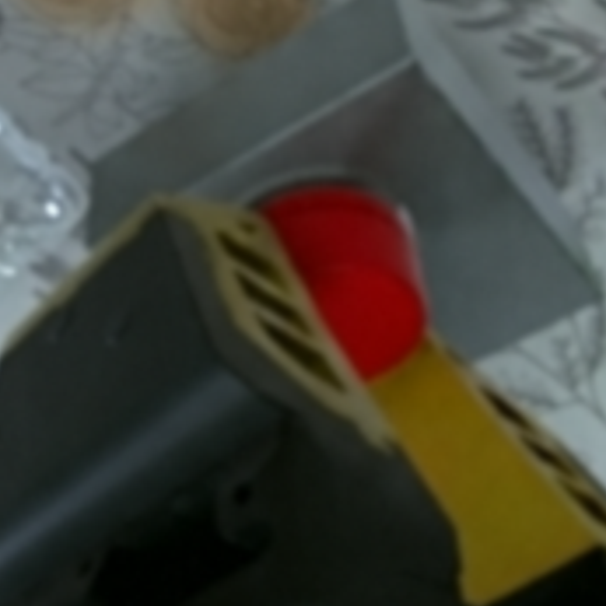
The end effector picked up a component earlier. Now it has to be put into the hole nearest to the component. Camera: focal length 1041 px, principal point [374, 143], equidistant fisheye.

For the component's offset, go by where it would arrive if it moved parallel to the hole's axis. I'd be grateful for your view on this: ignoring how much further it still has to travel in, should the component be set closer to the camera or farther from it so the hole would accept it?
farther

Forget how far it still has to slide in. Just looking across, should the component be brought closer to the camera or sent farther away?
farther away

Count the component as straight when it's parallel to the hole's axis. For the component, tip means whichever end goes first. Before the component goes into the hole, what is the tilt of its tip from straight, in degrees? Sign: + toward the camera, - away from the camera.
-4°

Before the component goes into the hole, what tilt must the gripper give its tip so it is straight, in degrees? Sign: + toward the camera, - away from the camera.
+4°
